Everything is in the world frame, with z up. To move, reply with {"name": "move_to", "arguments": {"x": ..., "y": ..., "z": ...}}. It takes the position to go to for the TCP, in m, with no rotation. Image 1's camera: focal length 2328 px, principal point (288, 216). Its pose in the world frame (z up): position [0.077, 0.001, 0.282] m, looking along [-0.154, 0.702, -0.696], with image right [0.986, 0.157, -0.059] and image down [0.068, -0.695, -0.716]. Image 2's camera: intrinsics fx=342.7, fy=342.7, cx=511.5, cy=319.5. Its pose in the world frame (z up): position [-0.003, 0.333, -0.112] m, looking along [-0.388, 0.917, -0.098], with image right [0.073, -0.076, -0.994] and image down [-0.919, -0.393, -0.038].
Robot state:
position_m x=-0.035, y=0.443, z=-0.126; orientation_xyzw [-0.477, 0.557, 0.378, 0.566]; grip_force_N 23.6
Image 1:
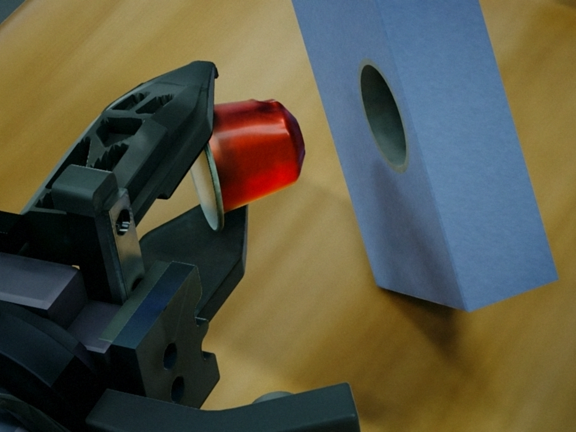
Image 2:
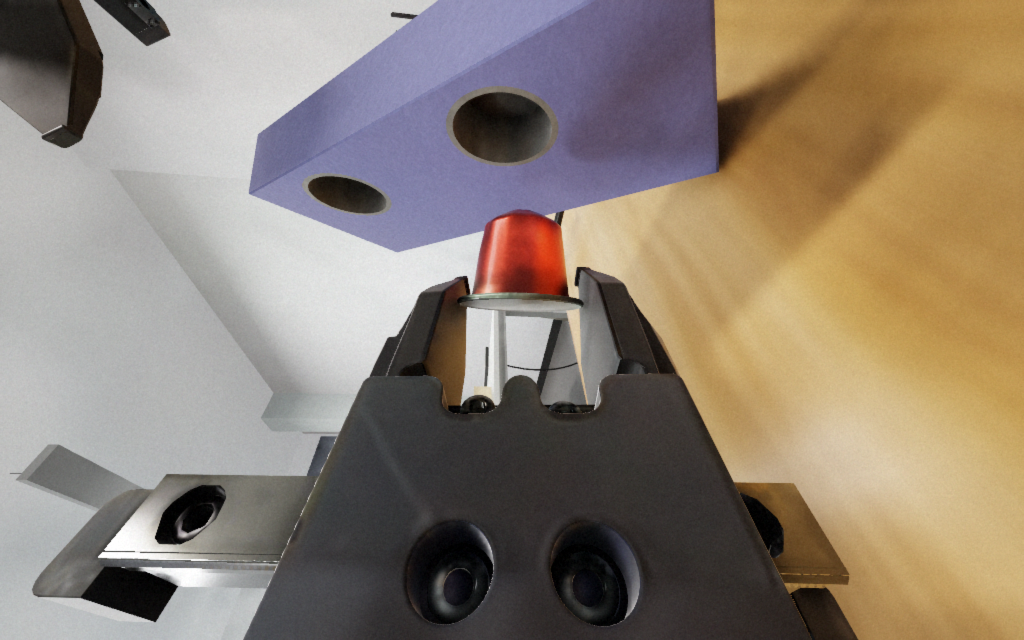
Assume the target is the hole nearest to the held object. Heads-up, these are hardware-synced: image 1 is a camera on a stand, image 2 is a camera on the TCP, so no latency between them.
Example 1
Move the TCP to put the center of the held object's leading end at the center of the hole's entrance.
{"name": "move_to", "arguments": {"x": -0.013, "y": 0.445, "z": -0.119}}
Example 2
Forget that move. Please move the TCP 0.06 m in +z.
{"name": "move_to", "arguments": {"x": -0.035, "y": 0.443, "z": -0.066}}
